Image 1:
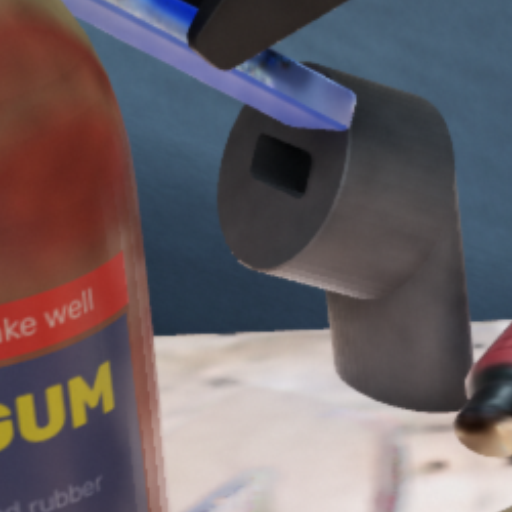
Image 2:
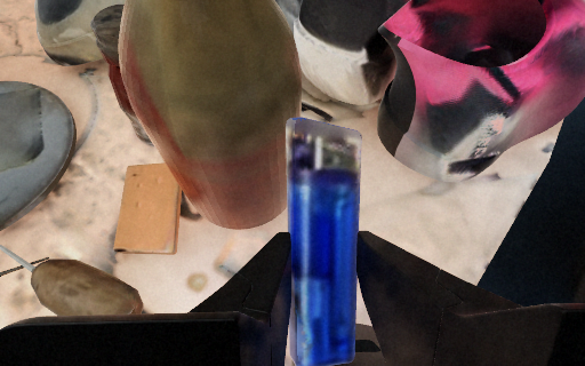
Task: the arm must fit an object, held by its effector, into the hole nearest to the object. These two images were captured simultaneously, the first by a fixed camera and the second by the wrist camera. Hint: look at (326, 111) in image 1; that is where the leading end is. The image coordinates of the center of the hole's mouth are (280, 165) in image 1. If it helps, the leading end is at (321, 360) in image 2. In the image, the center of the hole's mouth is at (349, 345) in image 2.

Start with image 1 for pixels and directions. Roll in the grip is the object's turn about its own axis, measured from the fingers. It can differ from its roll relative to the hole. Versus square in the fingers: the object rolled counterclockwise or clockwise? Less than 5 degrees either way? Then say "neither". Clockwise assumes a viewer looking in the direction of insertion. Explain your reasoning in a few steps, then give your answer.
Across its leading end, its midline runs from (319, 131) to (333, 92)
Square in the fingers, that would run from (317, 130) to (335, 93)
So it's rolled about 11° counterclockwise
Answer: Counterclockwise
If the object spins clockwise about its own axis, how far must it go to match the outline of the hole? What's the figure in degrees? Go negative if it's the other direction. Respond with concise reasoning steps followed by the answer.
Across its leading end, its midline runs from (319, 131) to (333, 92)
Matched to the hole, that would run from (317, 130) to (335, 93)
So it's rolled about 11° counterclockwise
Answer: 11
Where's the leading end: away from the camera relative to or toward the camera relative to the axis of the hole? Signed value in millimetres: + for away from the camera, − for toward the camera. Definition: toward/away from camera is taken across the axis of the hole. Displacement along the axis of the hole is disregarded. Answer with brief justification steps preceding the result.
Image 1: leading end at (326, 111), hole at (280, 165)
Image 2: leading end at (321, 360), hole at (349, 345)
Let g be the gap along the axis, d the offset away from image 1's camera, and s the offset downward in image 1
s ≈ -13.4 mm
In image 1 it looks -5.9 mm out along the axis: 0.82 g + 0.57 d + 0.01 s = -5.9
In image 2 it looks -9.4 mm across the axis (right is positive): 0.97 d - 0.25 s = -9.4
Solving: g = 2.1 mm, d = -13.1 mm
Answer: -13.1
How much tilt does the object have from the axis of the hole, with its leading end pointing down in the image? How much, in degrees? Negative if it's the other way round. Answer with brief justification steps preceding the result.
Leading end at (326, 111)
50 mm back along its center line: (143, 16)
If it were straight, that would be at (128, 51)
The difference has a component of 38.0 px up in the image
At about 5.08 px/mm, that's 38.0 / 5.08 = 7.5 mm
Its back end leans asin(7.5 / 50) = 9° that way, so its leading end points down in the image
Answer: 9
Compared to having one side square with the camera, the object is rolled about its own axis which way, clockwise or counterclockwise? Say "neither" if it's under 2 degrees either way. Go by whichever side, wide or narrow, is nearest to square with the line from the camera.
Counterclockwise
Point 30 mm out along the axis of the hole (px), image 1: (164, 131)
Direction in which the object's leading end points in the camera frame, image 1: [0.76, 0.37, 0.53]
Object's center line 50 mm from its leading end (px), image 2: (323, 219)
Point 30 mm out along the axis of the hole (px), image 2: (348, 268)
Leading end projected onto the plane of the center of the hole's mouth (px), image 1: (334, 114)
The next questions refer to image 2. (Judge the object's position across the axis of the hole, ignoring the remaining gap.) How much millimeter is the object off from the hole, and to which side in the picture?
10.0 mm to the left
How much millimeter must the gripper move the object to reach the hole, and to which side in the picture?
10.0 mm to the right
